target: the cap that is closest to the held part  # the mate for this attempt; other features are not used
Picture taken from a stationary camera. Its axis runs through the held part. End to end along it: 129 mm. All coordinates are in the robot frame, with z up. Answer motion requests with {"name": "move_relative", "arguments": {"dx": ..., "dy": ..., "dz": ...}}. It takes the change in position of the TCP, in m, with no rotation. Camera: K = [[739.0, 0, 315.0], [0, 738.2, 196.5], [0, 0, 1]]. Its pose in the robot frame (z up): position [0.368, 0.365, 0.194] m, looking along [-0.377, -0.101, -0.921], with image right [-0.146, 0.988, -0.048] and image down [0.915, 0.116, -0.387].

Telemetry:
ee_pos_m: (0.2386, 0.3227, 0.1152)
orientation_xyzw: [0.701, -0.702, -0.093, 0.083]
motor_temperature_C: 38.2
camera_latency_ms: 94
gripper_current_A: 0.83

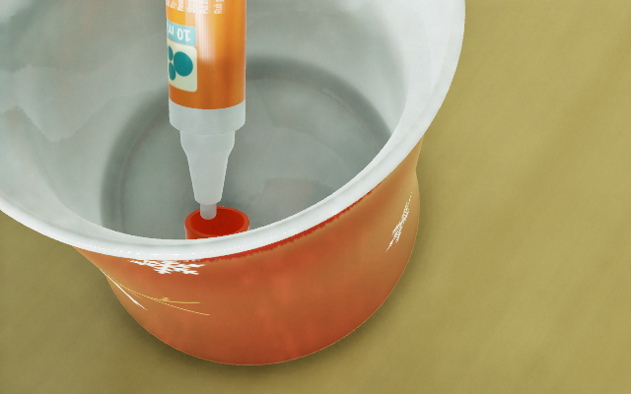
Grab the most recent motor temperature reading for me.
38.2 C
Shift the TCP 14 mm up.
{"name": "move_relative", "arguments": {"dx": 0.0000, "dy": 0.0000, "dz": 0.0140}}
